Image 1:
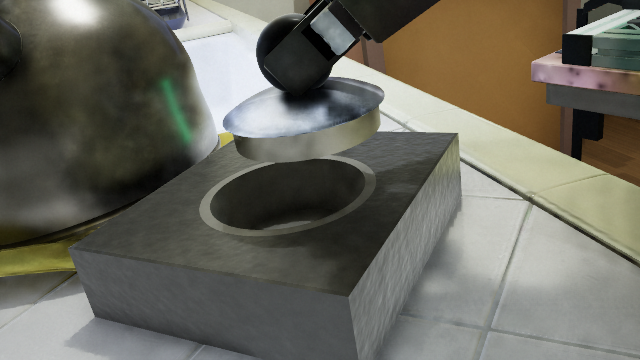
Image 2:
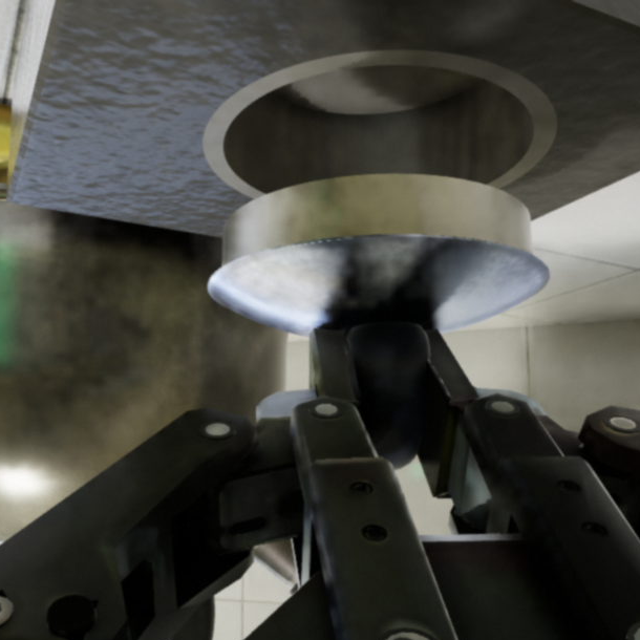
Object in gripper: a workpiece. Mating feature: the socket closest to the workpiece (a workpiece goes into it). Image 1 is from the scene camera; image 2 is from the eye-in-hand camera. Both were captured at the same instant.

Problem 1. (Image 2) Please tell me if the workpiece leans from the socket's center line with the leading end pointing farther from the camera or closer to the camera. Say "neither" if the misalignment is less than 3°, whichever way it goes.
neither
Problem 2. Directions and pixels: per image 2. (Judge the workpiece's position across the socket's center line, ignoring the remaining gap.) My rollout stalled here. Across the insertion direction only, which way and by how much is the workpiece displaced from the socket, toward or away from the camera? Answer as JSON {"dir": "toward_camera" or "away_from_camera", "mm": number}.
{"dir": "toward_camera", "mm": 15}
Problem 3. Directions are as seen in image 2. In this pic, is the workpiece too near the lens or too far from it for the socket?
Too near
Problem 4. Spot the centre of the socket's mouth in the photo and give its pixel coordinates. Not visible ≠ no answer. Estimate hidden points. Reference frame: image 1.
(287, 189)
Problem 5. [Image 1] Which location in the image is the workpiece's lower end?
(308, 131)
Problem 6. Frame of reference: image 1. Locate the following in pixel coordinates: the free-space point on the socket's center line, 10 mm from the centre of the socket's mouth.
(283, 171)
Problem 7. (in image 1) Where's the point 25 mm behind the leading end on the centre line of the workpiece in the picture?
(297, 79)
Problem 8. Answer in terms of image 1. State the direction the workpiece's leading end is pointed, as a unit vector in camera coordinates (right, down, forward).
[0.17, 0.89, 0.41]
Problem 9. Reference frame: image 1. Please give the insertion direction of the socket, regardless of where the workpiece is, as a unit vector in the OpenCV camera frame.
[0.15, 0.90, 0.41]
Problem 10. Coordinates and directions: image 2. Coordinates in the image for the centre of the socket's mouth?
(374, 152)
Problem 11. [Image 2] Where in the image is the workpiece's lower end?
(372, 236)
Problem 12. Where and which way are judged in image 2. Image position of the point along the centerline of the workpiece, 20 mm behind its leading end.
(373, 322)
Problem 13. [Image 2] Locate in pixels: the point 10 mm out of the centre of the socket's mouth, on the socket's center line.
(374, 190)
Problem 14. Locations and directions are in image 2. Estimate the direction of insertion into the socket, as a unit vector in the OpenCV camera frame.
[0.01, -0.99, 0.13]
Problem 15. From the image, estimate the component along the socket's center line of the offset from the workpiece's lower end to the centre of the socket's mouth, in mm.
27
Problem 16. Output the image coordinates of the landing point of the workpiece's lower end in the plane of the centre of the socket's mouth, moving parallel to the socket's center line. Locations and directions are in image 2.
(371, 123)
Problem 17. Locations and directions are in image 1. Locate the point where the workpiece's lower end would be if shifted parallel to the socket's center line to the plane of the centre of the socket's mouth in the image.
(317, 184)
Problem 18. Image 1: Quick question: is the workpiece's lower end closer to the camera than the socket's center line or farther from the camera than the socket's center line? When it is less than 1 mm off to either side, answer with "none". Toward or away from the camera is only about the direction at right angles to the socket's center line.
none
